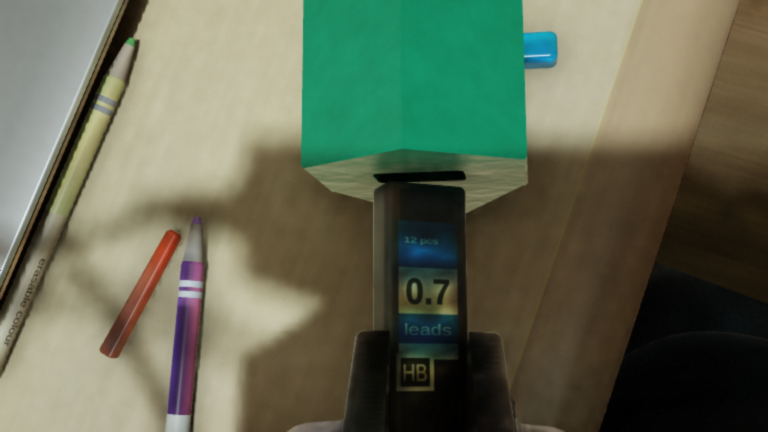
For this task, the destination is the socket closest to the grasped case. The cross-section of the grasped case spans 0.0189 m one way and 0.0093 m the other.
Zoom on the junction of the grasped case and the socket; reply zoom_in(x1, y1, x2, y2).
zoom_in(270, 22, 680, 432)
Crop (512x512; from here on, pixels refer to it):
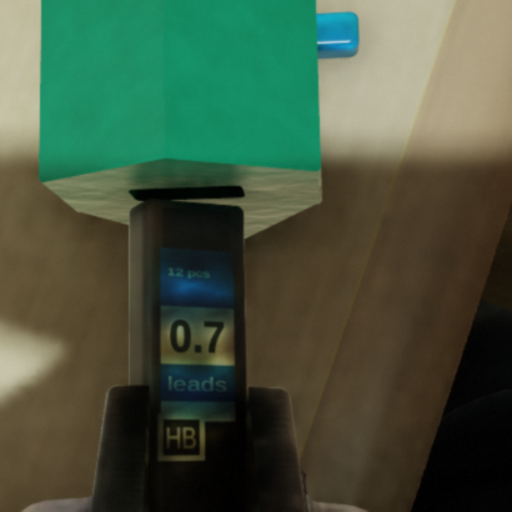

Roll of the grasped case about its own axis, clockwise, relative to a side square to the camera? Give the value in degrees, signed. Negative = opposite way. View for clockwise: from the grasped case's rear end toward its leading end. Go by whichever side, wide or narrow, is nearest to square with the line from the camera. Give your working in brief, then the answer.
Across its leading end, its midline runs from (135, 201) to (235, 210)
Square to the camera, that would run from (132, 206) to (240, 205)
So it's rolled about 23° clockwise
Final answer: 23

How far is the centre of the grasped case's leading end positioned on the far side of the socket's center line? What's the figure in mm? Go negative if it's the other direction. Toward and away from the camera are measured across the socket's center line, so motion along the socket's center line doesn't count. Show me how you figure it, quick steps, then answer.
Leading end at (186, 205), socket at (187, 193)
Gap along the axis ≈ 2.2 mm
Pushed straight in, it lands at (186, 193)
Its miss has a component of 0.1 px nearer to the camera
Scale that way ≈ 1.18 px/mm
Offset = 0.1 / 1.18 = 0.1 mm
Final answer: -0.1

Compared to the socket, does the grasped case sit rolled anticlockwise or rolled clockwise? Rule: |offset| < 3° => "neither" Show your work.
Across its leading end, its midline runs from (135, 201) to (235, 210)
Matched to the socket, that would run from (133, 207) to (240, 204)
So it's rolled about 31° clockwise
Final answer: clockwise

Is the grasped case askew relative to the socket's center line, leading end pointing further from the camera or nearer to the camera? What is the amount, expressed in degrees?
further, 1°

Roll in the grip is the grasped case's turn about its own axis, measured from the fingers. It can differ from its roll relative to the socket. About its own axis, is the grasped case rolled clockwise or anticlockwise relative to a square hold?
clockwise
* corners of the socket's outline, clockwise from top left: (126, 189), (241, 185), (245, 197), (136, 201)
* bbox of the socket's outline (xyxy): [126, 185, 245, 201]
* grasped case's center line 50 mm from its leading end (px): (188, 499)
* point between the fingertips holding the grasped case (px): (196, 428)
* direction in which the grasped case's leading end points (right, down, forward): [0.00, -0.98, 0.18]
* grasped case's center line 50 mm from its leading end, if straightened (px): (189, 499)
